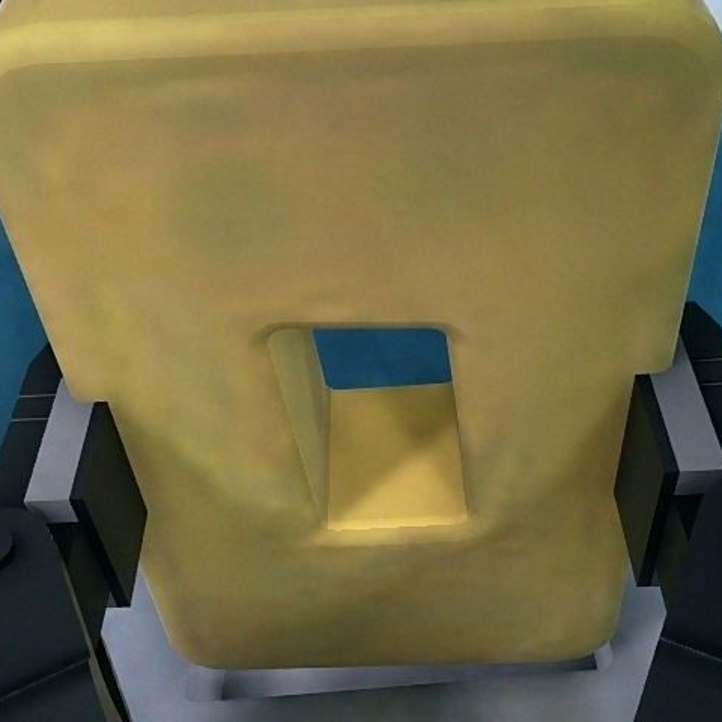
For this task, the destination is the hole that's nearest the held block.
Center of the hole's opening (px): (392, 615)
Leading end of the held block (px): (386, 594)
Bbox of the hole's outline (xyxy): [182, 535, 615, 703]
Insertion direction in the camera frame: [0.15, 0.82, 0.55]
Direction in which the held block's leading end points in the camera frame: [0.05, 0.71, 0.70]
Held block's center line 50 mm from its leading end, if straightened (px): (342, 365)
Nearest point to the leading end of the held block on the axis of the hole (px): (388, 594)
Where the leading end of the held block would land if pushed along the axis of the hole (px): (390, 615)
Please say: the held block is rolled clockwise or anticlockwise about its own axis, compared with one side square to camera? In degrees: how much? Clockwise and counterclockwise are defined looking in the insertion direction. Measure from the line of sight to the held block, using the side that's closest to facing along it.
Clockwise, 1°
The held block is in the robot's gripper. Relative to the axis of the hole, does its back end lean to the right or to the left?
Right
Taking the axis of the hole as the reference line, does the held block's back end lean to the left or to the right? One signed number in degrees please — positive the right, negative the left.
+5
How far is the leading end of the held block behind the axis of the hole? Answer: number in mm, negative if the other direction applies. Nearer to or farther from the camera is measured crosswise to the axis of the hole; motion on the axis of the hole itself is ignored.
0.0
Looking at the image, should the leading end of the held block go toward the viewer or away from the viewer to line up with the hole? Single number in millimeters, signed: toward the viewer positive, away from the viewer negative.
0.0
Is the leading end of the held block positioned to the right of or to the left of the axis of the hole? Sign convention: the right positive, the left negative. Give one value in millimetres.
-0.3
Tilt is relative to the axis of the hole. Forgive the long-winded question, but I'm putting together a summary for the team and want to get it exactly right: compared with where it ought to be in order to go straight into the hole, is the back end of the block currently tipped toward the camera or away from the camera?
Toward
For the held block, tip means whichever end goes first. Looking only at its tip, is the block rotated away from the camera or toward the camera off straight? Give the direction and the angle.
Away from the camera, 11°
